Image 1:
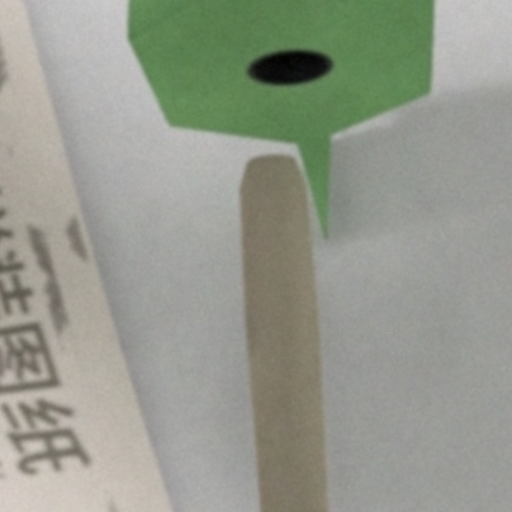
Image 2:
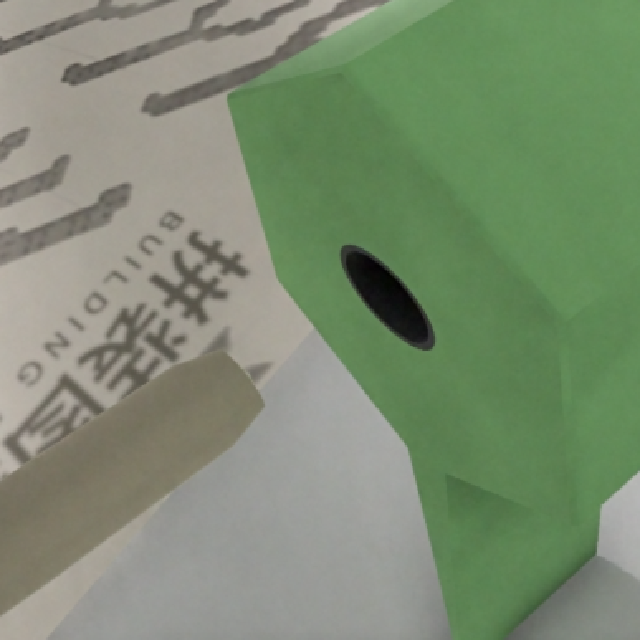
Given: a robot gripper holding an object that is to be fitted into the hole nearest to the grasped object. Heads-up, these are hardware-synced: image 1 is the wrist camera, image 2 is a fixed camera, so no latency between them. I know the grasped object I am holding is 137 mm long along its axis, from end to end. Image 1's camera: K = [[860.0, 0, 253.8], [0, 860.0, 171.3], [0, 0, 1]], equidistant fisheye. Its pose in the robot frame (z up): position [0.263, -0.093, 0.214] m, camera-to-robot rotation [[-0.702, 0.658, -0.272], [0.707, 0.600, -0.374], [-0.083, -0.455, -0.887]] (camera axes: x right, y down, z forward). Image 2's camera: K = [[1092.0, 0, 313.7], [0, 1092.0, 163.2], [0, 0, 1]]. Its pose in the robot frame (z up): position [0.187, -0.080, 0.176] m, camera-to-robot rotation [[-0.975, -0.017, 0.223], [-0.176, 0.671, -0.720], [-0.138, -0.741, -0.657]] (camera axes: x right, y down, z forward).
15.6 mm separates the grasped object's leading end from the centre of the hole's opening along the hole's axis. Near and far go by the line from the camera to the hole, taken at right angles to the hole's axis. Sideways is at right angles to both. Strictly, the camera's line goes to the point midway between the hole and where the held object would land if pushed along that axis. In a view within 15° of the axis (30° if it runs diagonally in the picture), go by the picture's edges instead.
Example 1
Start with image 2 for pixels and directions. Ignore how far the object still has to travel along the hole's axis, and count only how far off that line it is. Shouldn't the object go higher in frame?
No

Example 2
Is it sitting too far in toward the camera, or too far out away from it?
Too far out away from it

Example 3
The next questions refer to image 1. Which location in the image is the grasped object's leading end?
(270, 156)

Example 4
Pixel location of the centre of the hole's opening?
(290, 68)

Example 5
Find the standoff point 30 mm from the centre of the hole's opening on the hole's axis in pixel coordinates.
(304, 222)

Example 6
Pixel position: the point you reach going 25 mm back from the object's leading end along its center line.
(280, 294)

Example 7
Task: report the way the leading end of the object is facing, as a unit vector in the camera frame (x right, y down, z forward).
[-0.05, -0.89, 0.45]

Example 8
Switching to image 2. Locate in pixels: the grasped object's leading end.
(248, 373)

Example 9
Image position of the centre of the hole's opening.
(385, 296)

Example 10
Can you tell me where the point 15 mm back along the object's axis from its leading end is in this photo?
(129, 457)

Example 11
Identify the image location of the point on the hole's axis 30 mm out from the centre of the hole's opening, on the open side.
(150, 464)

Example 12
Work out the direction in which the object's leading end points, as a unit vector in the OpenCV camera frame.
[0.78, -0.50, 0.38]

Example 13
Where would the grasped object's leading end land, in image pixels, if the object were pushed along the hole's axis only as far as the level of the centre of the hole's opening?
(360, 294)

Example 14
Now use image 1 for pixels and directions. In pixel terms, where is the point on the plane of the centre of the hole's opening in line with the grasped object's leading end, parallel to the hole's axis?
(264, 81)

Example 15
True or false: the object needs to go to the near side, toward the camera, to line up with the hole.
True

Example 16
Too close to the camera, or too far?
Too far.

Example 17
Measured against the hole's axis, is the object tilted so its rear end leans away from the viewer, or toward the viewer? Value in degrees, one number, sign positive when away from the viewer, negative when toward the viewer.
+1
